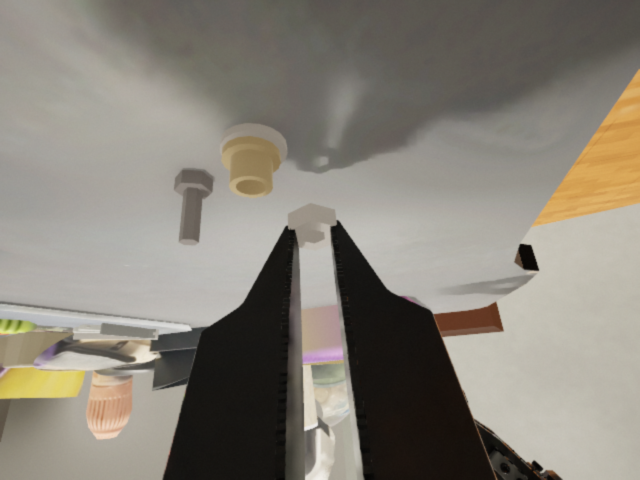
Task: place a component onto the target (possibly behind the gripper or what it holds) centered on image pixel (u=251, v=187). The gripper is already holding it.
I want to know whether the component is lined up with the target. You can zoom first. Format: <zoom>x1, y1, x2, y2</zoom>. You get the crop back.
<zoom>200, 100, 430, 330</zoom>
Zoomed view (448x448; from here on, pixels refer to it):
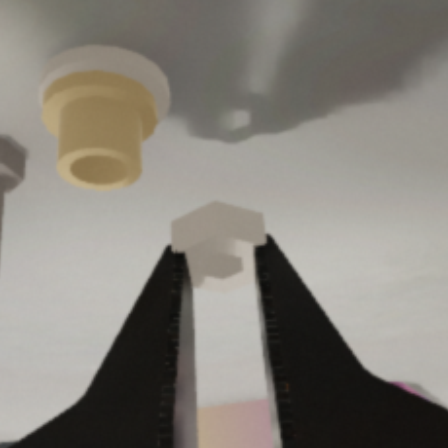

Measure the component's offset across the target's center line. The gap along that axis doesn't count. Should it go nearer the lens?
Yes

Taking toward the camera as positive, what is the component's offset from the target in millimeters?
-5.1 mm

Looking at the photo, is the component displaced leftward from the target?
No

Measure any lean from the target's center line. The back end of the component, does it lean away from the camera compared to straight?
No

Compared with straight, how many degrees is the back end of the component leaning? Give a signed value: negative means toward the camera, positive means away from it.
-12°
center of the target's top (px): [99, 170]
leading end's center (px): [218, 233]
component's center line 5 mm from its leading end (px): [221, 266]
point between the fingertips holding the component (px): [220, 241]
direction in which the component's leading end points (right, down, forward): [-0.07, -0.84, 0.54]
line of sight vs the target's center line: 60 degrees

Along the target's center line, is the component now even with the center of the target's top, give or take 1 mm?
no
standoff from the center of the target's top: 6.2 mm
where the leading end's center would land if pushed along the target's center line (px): [216, 189]
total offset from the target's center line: 15.2 mm
